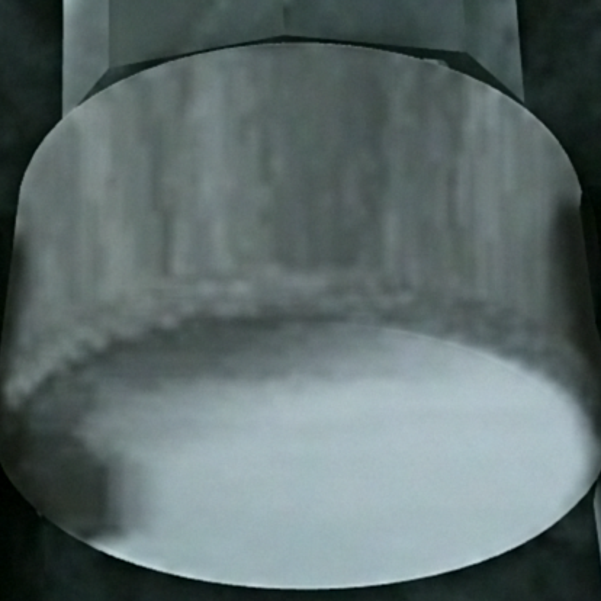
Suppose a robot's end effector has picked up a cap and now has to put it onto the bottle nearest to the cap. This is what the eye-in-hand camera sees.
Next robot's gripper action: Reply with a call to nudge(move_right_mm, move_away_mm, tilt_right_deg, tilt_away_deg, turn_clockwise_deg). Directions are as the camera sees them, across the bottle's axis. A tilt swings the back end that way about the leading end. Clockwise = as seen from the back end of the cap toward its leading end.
nudge(-0.2, -1.8, 2, 21, 0)
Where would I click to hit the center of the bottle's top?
(291, 113)
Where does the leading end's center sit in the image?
(299, 222)
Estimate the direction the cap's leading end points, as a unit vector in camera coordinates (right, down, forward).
[0.02, -0.76, 0.65]
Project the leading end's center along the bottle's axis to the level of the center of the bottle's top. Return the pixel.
(295, 123)
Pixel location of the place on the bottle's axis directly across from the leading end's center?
(295, 214)
